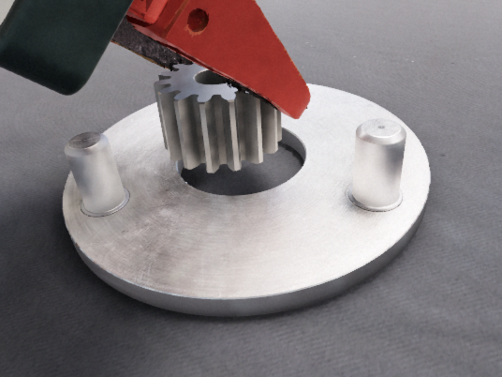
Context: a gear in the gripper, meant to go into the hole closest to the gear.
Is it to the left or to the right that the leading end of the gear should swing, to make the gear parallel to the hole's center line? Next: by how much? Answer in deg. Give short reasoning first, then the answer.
Leading end at [223, 140]
20 mm back along its center line: [218, 90]
If it were straight, that would be at [216, 91]
The difference has a component of 1.7 px to the right
At about 2.92 px/mm, that's 1.7 / 2.92 = 0.6 mm
Its tail end leans asin(0.6 / 20) = 2° that way, so its leading end points to the left
=> Right, 2°

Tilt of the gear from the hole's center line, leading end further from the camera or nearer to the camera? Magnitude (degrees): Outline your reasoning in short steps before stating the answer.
Leading end at [223, 140]
20 mm back along its center line: [218, 90]
If it were straight, that would be at [216, 91]
The difference has a component of 0.6 px further from the camera
At about 1.23 px/mm, that's 0.6 / 1.23 = 0.5 mm
Its tail end leans asin(0.5 / 20) = 1° that way, so its leading end points nearer to the camera
=> Nearer, 1°

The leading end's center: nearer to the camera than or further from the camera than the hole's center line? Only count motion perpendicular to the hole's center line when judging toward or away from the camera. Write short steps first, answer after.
Leading end at [223, 140], hole at [240, 154]
Gap along the axis ≈ 11.4 mm
Pushed straight in, it lands at [226, 166]
Its miss has a component of 9.9 px nearer to the camera
Scale that way ≈ 1.44 px/mm
Offset = 9.9 / 1.44 = 6.9 mm
=> Nearer

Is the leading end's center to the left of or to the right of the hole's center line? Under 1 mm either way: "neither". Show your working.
Leading end at [223, 140], hole at [240, 154]
Gap along the axis ≈ 11.4 mm
Pushed straight in, it lands at [226, 166]
Its miss has a component of 15.2 px to the left
Scale that way ≈ 2.58 px/mm
Offset = 15.2 / 2.58 = 5.9 mm
=> Left

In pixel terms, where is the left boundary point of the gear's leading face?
[165, 146]

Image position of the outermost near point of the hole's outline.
[246, 194]

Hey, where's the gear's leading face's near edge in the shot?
[226, 173]

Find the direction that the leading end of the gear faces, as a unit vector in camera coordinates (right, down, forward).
[0.08, 0.85, 0.52]

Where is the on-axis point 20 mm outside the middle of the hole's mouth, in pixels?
[235, 109]

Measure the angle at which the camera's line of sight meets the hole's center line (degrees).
57°

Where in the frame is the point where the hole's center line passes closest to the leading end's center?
[237, 129]

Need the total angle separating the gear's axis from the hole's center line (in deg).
2°
